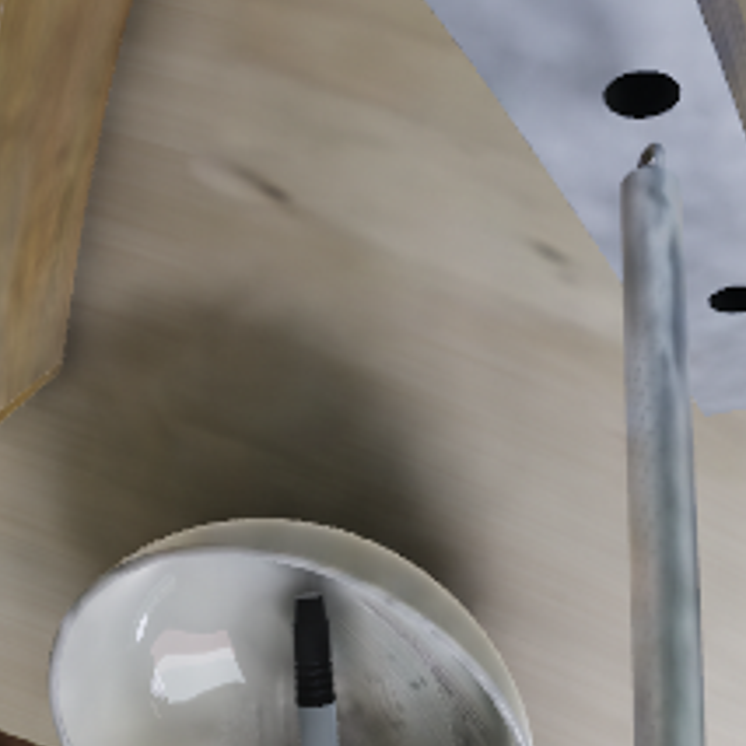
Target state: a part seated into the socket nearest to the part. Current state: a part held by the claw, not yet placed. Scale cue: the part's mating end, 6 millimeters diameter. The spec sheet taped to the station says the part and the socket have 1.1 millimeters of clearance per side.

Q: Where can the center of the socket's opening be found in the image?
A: (642, 95)

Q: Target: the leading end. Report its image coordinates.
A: (648, 148)

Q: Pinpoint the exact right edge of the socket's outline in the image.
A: (681, 91)

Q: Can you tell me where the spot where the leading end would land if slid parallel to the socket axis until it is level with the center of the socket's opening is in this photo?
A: (642, 94)

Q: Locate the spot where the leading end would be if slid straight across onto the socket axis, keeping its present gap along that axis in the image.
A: (648, 149)

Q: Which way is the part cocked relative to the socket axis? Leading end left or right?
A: Right

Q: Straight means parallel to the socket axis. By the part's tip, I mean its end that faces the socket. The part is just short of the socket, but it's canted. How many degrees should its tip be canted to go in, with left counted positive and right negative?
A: +3°

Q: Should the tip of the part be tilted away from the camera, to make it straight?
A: No

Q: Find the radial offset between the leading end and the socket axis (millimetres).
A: 0
